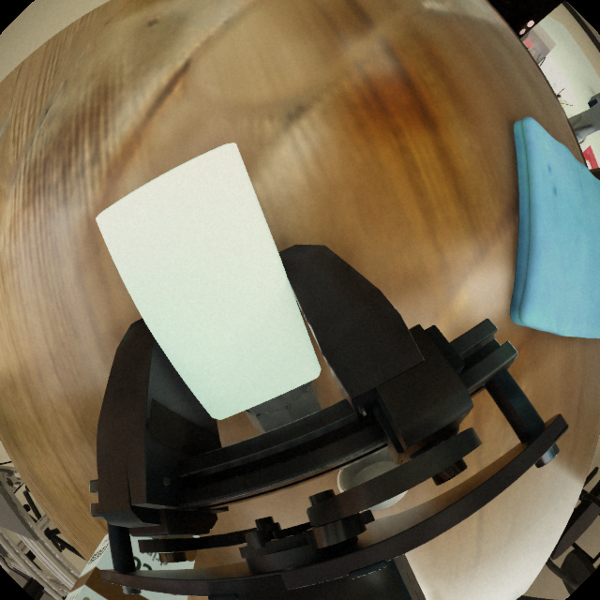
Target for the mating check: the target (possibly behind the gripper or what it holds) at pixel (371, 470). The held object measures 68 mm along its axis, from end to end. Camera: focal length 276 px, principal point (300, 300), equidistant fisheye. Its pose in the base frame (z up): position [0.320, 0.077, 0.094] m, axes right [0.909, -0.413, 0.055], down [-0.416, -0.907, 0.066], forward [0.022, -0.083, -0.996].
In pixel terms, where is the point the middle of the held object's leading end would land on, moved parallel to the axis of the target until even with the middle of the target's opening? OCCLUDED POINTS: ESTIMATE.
(337, 491)
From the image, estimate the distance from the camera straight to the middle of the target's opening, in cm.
10.8 cm
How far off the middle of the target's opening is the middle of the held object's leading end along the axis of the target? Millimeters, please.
40 mm
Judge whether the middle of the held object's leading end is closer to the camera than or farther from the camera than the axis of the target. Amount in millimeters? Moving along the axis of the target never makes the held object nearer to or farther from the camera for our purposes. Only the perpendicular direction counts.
Closer, 2 mm
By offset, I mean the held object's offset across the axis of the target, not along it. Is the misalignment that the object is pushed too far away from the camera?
No
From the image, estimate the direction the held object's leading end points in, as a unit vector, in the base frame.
[0.00, -1.00, -0.07]
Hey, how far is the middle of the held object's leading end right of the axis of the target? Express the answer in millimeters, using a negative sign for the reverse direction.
-15
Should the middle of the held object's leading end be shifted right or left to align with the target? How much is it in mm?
Right, 15 mm
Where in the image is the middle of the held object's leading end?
(288, 410)
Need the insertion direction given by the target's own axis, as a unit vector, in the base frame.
[0.00, -1.00, -0.06]
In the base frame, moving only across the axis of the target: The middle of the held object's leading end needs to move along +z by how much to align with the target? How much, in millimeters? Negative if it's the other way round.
-3
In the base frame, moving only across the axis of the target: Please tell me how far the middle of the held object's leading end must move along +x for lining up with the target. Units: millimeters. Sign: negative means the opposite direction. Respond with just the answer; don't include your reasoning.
+14
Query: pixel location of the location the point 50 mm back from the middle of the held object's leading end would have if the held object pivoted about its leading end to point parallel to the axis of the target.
(208, 249)
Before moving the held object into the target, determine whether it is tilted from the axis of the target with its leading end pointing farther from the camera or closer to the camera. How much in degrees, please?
0°
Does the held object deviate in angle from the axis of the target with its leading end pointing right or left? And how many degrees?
0°
